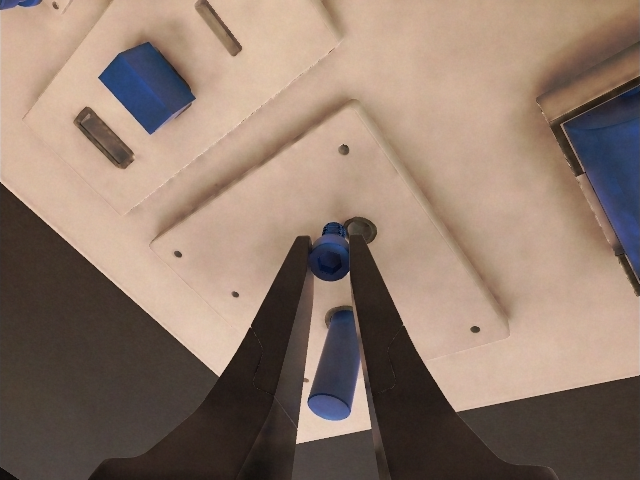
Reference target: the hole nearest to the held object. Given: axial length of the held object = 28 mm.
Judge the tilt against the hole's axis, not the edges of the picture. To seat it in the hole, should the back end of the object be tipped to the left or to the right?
left

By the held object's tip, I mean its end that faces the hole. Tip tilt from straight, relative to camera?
18° away from the camera.

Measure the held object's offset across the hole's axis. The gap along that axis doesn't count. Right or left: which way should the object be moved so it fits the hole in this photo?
right

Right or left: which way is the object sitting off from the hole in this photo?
left

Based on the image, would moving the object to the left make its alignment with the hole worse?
Yes
